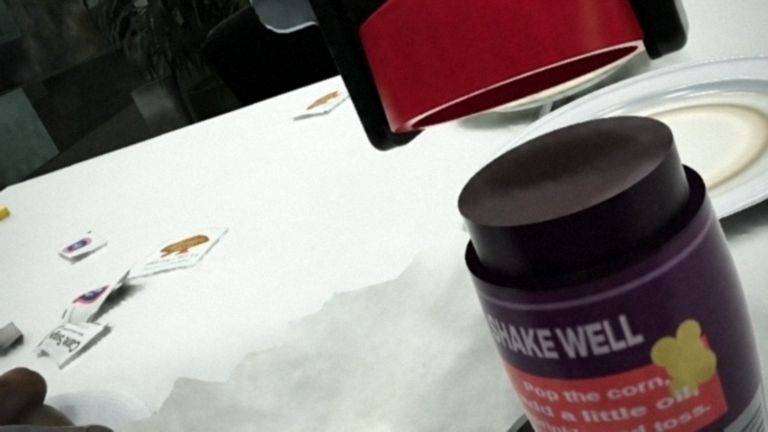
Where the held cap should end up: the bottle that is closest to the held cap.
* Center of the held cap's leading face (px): (522, 89)
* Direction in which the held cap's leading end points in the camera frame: [0.32, 0.95, 0.00]
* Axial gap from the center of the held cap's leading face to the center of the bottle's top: 17.9 mm
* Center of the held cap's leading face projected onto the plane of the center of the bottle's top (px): (553, 175)
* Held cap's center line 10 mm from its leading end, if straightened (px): (503, 38)

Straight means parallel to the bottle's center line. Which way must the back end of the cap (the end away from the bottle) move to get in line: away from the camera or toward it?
Toward it

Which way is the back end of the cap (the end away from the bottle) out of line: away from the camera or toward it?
Away from the camera

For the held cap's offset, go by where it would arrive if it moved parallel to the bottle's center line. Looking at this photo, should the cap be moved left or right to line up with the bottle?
It should be moved right.

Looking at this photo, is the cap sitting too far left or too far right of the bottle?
It's sitting too far left.

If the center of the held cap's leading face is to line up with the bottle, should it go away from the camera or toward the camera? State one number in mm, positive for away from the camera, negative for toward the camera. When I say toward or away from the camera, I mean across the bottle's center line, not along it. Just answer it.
2.4

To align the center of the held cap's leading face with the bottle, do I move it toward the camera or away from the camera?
Away
